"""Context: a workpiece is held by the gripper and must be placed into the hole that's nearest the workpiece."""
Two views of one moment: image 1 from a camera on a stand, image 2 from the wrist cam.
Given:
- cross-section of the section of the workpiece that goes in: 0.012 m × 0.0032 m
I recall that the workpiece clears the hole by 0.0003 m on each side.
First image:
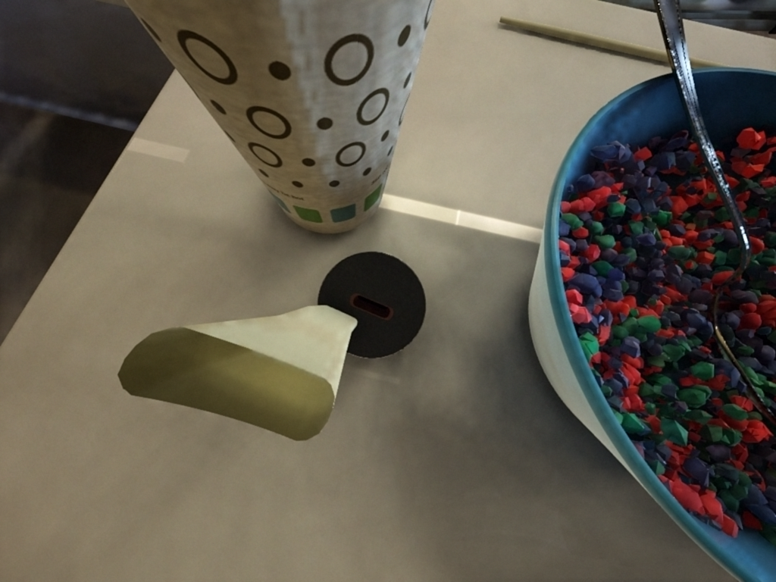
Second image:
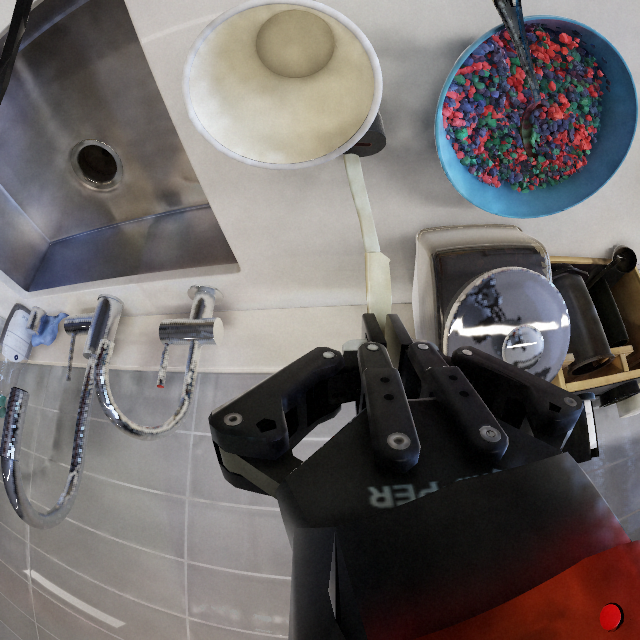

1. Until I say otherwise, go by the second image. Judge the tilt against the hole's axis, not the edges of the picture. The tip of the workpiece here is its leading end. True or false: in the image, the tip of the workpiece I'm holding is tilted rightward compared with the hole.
False
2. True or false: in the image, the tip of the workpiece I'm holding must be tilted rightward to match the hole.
True
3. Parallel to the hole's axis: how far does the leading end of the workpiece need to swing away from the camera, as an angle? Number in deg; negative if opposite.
-12
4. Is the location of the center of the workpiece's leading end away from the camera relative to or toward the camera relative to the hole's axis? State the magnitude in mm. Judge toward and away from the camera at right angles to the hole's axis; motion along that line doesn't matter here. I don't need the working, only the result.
Away, 3.5 mm
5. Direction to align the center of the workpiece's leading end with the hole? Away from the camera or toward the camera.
Toward
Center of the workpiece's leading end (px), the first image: (339, 316)
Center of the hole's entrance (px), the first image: (371, 306)
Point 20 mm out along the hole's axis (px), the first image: (367, 321)
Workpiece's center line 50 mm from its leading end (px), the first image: (302, 325)
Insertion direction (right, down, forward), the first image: [0.00, -0.14, 0.99]
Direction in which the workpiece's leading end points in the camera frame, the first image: [-0.06, 0.06, 1.00]
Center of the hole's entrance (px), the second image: (362, 144)
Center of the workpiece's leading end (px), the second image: (350, 154)
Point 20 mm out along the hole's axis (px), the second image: (365, 167)
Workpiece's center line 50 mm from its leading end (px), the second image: (359, 208)
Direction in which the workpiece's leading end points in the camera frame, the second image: [-0.07, -0.96, 0.26]
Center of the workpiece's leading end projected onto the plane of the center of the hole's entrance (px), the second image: (349, 148)
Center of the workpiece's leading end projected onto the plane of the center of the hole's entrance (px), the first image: (342, 313)
